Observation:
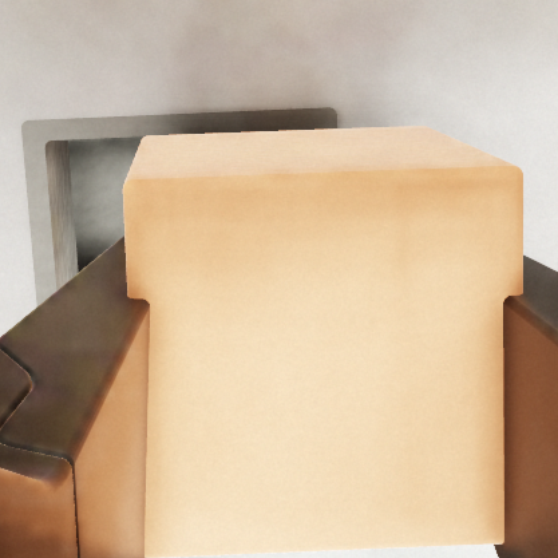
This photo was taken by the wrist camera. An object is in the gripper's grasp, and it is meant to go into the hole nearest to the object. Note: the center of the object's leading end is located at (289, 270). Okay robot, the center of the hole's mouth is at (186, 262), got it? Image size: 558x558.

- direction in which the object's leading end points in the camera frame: [-0.02, -0.12, 0.99]
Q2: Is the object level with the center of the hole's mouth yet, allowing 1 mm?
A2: no
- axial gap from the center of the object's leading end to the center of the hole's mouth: 12 mm
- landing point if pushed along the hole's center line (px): (281, 239)
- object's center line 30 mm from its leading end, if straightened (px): (316, 383)
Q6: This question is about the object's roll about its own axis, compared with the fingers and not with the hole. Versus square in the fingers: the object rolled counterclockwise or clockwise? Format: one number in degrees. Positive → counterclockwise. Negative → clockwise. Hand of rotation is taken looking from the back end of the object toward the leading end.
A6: +2
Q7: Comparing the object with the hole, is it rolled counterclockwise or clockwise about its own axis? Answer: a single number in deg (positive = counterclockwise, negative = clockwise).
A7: -1
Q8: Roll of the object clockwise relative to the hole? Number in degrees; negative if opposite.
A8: +1
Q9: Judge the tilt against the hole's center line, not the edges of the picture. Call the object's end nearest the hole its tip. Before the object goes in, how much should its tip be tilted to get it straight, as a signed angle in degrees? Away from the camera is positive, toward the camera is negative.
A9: -6°
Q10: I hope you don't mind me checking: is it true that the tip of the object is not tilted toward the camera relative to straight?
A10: Yes
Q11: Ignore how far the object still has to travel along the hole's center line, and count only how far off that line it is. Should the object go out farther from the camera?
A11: Yes
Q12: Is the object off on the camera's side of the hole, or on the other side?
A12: the camera's side
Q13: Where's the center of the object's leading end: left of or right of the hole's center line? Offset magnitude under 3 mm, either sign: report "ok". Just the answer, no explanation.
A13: right
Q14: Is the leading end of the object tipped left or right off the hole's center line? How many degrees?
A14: left, 1°
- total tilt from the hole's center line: 7°
